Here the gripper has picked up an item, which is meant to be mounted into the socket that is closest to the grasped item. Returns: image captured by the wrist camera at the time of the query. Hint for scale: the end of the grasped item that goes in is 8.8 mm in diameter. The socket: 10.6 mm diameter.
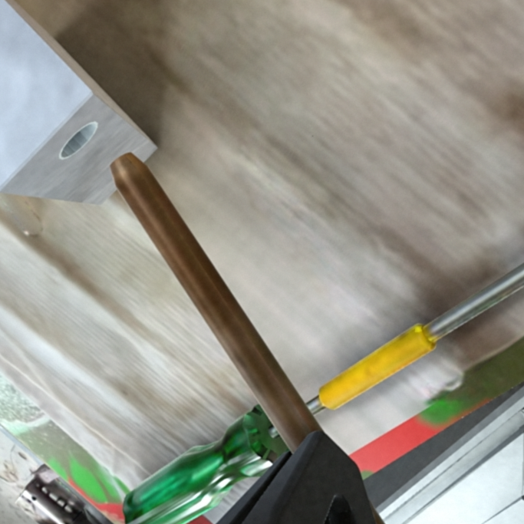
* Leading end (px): (120, 160)
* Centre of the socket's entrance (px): (78, 140)
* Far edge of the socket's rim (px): (83, 145)
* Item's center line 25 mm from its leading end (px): (180, 250)
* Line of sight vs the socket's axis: 74 degrees
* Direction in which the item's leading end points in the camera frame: [-0.55, -0.83, 0.00]
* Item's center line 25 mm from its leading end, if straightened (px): (196, 238)
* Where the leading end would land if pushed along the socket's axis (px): (92, 130)
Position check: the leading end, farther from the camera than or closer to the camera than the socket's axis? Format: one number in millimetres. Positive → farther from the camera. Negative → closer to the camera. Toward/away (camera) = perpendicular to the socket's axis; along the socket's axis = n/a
+1.8
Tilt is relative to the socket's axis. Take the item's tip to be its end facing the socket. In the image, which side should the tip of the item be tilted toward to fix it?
Left
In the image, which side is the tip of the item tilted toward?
Right
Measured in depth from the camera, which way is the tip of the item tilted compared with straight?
Away from the camera
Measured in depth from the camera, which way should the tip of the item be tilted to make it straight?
Toward the camera
